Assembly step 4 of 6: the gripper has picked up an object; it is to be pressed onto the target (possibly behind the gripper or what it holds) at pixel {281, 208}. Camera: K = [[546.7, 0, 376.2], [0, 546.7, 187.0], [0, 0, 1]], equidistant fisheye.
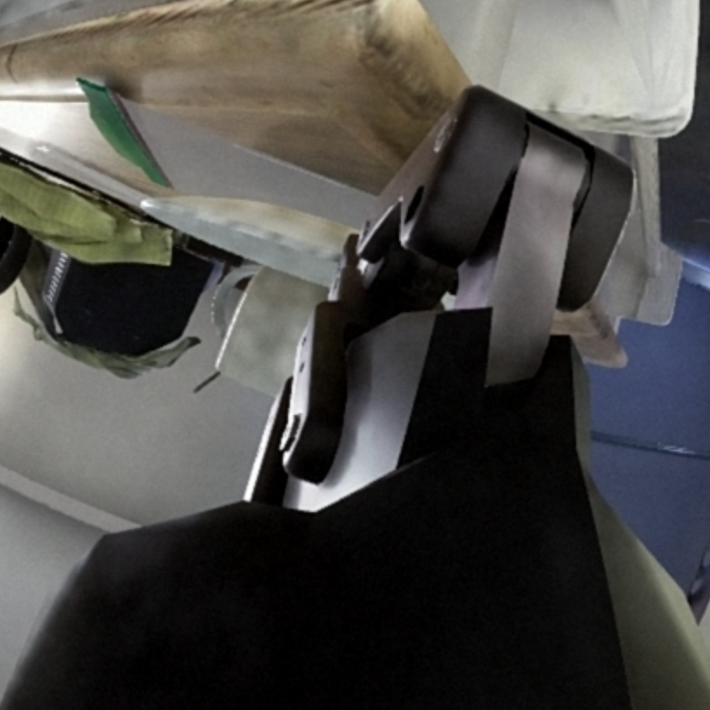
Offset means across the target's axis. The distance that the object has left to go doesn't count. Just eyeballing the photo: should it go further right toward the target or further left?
It should go further left.

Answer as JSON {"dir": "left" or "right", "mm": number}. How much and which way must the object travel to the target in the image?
{"dir": "left", "mm": 28}
